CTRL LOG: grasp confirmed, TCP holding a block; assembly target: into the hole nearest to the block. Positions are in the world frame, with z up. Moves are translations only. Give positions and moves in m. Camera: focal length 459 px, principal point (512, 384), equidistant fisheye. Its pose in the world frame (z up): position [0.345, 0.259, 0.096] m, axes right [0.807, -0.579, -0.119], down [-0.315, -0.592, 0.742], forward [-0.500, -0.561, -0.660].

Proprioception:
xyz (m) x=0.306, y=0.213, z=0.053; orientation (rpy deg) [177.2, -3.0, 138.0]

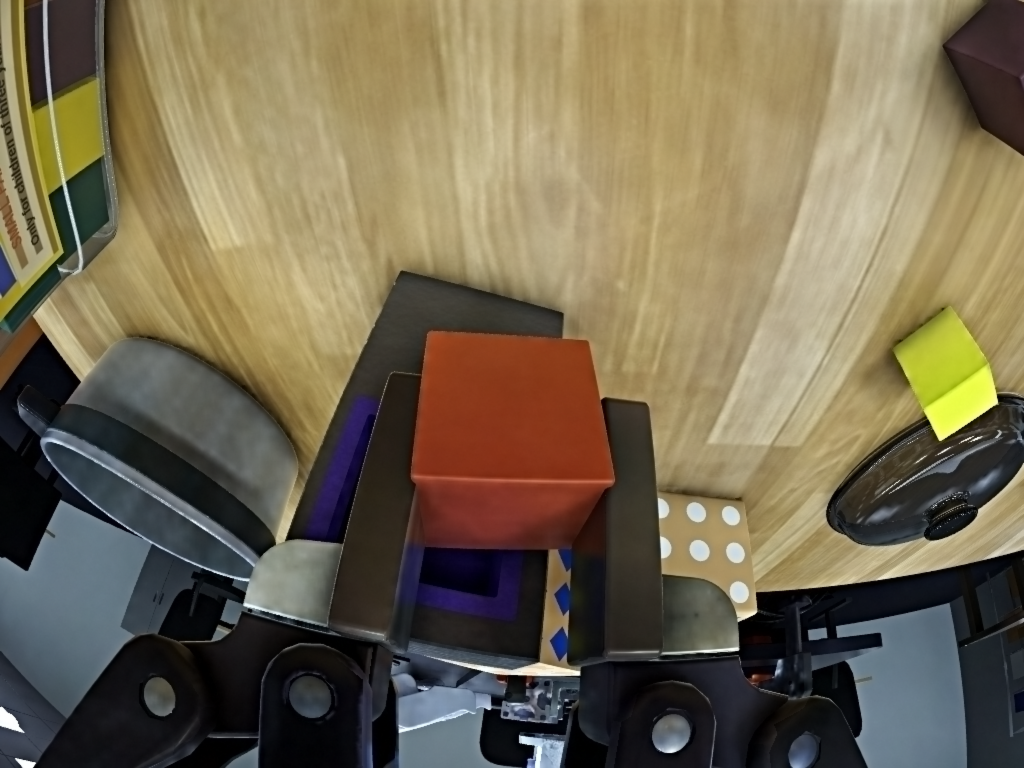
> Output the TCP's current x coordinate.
0.306
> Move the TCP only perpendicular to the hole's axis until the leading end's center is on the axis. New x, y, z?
x=0.299, y=0.222, z=0.058
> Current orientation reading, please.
[177.2, -3.0, 138.0]
